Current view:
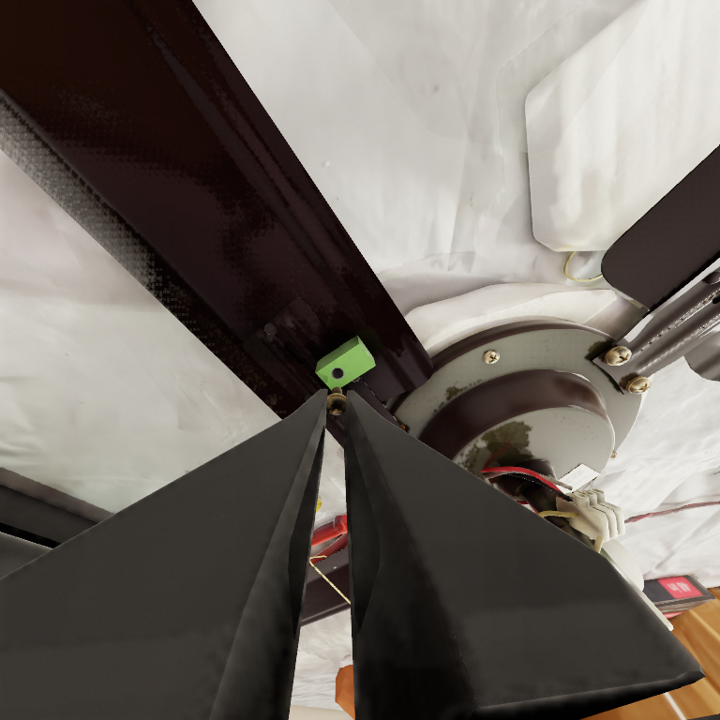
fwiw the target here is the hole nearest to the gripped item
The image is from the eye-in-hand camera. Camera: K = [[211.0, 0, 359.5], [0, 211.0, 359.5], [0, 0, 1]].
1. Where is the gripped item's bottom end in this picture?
(337, 390)
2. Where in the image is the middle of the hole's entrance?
(337, 373)
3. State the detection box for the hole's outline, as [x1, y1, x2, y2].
[331, 368, 343, 378]
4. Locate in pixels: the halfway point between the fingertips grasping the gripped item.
(336, 402)
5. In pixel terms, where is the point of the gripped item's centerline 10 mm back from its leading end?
(336, 404)
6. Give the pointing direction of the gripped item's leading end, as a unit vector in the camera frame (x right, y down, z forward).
[-0.07, -0.45, 0.89]
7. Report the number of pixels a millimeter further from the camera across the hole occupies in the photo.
1.8
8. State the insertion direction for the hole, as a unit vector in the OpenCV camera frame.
[-0.07, -0.43, 0.90]
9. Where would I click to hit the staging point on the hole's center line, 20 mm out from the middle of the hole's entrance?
(336, 397)
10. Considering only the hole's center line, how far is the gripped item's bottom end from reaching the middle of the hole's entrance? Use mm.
7 mm
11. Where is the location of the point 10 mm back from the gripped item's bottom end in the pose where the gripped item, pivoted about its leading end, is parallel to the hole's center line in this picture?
(336, 403)
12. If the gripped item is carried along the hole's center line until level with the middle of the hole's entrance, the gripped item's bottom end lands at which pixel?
(337, 382)
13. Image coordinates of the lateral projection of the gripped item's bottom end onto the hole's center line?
(337, 380)
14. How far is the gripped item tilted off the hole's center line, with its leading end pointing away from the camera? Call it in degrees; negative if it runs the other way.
-1.2
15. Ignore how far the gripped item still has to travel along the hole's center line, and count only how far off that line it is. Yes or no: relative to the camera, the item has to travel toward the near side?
Yes
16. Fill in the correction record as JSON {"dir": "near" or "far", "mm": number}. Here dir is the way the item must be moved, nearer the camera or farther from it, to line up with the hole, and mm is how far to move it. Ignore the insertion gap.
{"dir": "near", "mm": 5}
